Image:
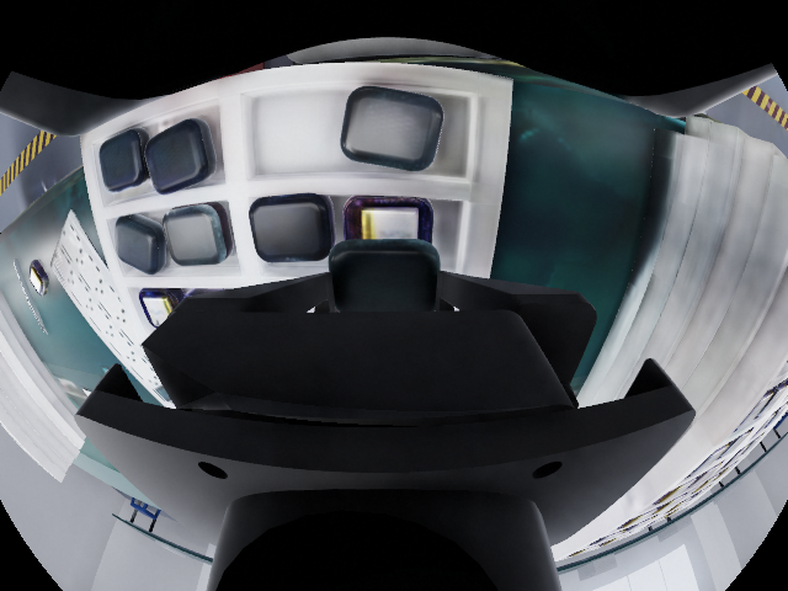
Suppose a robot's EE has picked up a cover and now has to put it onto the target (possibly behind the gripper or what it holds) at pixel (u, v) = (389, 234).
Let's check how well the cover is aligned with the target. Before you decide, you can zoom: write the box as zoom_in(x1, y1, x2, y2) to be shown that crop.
zoom_in(310, 150, 500, 340)
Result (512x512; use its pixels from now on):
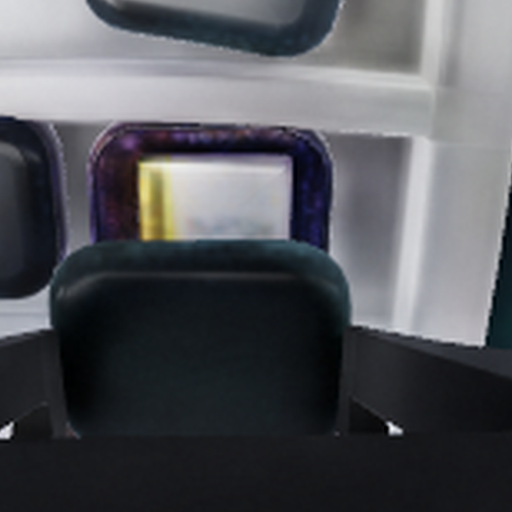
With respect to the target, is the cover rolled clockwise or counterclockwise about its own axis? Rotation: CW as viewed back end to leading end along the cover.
Counterclockwise
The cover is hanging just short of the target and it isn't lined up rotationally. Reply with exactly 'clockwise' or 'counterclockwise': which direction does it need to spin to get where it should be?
clockwise
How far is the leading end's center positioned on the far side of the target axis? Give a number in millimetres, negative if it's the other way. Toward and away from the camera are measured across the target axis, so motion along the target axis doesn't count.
9
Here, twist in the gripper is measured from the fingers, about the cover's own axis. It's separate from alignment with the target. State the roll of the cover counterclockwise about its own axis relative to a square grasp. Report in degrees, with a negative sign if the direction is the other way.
1
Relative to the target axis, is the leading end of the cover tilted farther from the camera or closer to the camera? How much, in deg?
Closer, 1°
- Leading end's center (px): (200, 355)
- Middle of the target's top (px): (214, 226)
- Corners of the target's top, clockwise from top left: (135, 158), (293, 160), (287, 292), (139, 289)
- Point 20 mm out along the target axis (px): (210, 265)
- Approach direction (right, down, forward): [0.02, -0.51, 0.86]
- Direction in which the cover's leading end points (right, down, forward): [0.04, -0.52, 0.85]
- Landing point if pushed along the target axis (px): (208, 267)
